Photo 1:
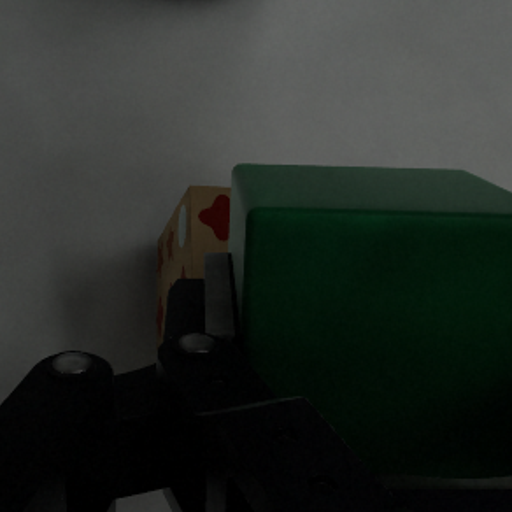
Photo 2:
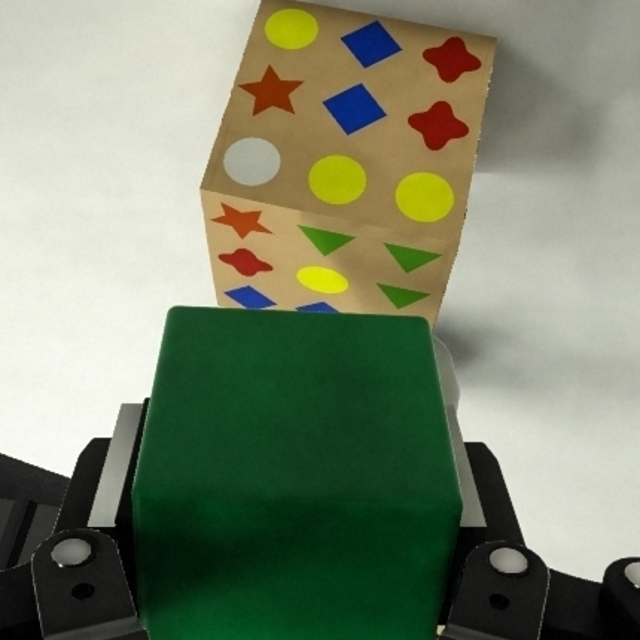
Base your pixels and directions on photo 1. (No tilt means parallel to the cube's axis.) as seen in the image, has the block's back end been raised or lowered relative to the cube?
it's been lowered.
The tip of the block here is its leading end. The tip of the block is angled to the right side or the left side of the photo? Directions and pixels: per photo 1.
It is angled to the right side.
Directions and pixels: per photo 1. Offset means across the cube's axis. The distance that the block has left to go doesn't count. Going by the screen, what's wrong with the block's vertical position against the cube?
It's low
